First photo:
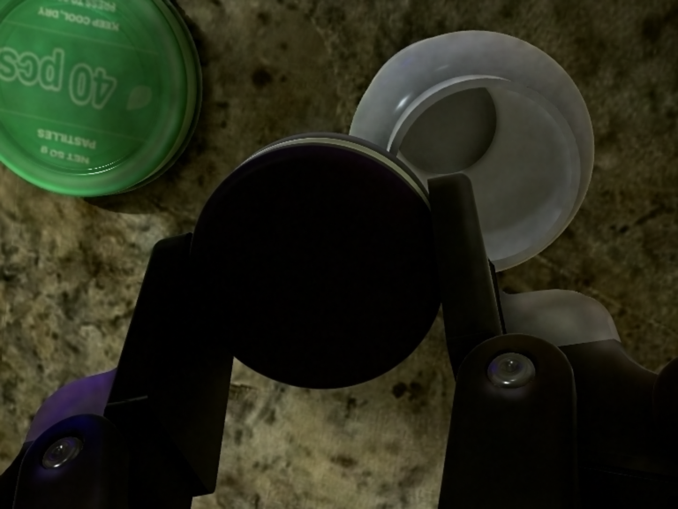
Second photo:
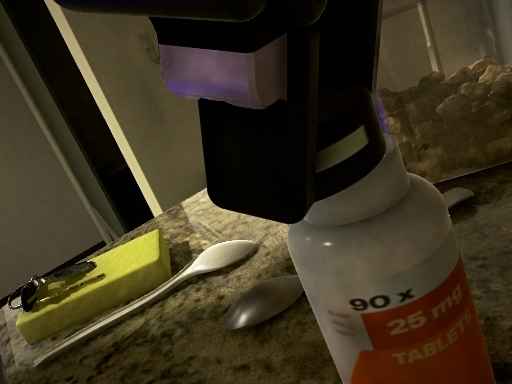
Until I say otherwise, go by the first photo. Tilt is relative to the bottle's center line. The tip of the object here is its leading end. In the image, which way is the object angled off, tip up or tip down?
Tip up

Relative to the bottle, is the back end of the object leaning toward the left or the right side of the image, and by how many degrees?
Toward the left side, 2 degrees

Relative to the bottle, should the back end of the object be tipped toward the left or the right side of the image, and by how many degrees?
Toward the right side, 2 degrees

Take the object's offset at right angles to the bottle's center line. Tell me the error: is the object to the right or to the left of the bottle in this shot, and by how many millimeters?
To the left, 27 millimeters

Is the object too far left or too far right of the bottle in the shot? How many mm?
Left, 27 mm

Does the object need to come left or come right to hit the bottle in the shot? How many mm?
Right, 27 mm

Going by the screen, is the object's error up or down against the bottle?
The error is down on the screen.

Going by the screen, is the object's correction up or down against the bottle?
The correction is up on the screen.

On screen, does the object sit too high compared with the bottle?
No
